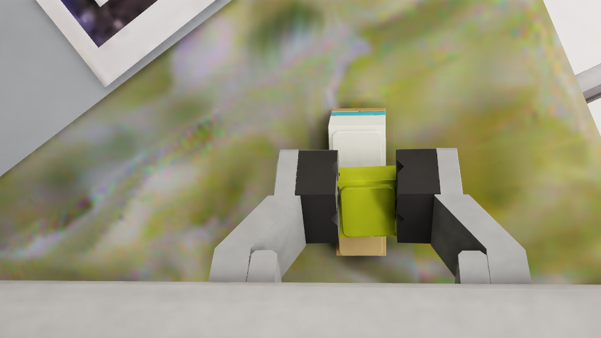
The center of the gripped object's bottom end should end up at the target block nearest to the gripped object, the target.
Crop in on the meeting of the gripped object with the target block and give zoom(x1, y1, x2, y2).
zoom(300, 100, 470, 270)
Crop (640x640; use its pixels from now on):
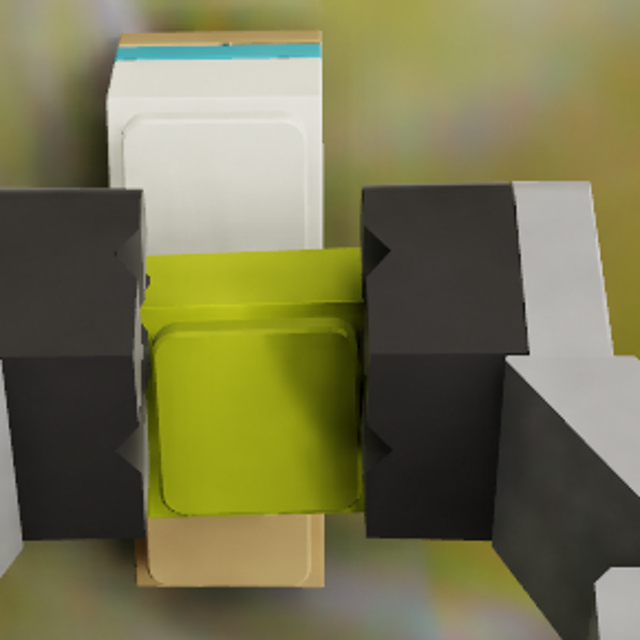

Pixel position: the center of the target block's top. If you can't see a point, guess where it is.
x=215, y=258

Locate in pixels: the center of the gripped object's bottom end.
x=258, y=353

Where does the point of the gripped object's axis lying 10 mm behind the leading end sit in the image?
x=257, y=414

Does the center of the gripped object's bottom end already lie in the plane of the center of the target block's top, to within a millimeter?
no

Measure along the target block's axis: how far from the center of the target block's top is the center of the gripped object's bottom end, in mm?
11 mm

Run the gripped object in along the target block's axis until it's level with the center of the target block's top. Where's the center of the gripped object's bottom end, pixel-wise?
x=260, y=295

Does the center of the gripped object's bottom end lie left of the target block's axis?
no

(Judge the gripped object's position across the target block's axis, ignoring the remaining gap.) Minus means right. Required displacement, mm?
4 mm

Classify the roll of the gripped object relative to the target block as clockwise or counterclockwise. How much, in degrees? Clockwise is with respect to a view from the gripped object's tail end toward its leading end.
2 degrees counterclockwise

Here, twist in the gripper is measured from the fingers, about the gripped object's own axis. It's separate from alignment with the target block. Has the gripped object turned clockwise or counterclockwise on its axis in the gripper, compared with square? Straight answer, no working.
counterclockwise

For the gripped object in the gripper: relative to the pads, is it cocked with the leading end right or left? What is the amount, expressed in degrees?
0 degrees

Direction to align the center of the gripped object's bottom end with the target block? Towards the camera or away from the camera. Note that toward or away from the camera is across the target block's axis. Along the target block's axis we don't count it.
towards

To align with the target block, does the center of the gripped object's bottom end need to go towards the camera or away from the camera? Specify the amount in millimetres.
3 mm towards

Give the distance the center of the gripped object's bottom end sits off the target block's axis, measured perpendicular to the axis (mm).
4
